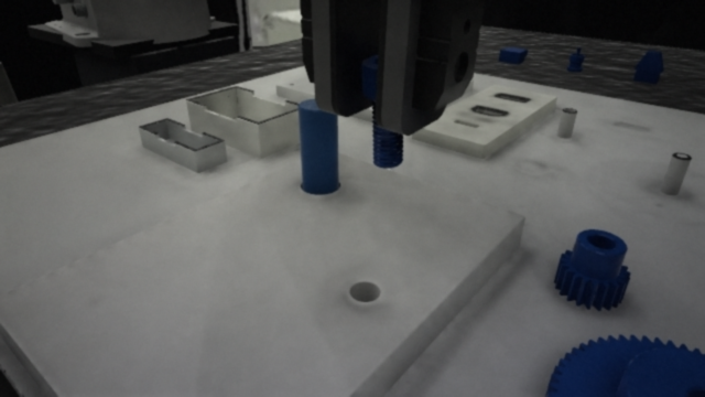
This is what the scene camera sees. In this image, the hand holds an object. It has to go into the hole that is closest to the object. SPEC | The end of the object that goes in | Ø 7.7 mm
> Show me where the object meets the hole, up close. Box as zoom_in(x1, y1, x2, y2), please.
zoom_in(250, 60, 510, 320)
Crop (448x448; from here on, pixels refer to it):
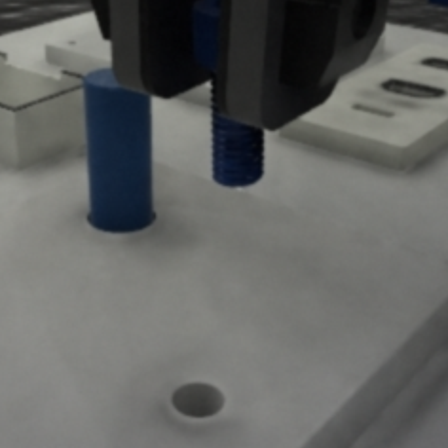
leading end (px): [237, 176]
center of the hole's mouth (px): [198, 398]
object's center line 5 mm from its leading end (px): [237, 146]
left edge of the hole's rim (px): [172, 397]
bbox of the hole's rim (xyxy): [173, 382, 224, 415]
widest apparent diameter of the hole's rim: 51 px
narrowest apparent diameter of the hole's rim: 33 px
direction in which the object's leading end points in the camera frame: [0.04, 0.85, 0.53]
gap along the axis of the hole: 4.20 cm
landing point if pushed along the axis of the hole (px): [229, 392]
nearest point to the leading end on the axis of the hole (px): [202, 180]
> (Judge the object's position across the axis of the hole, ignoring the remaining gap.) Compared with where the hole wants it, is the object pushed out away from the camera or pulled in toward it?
Pushed out
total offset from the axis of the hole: 0.57 cm
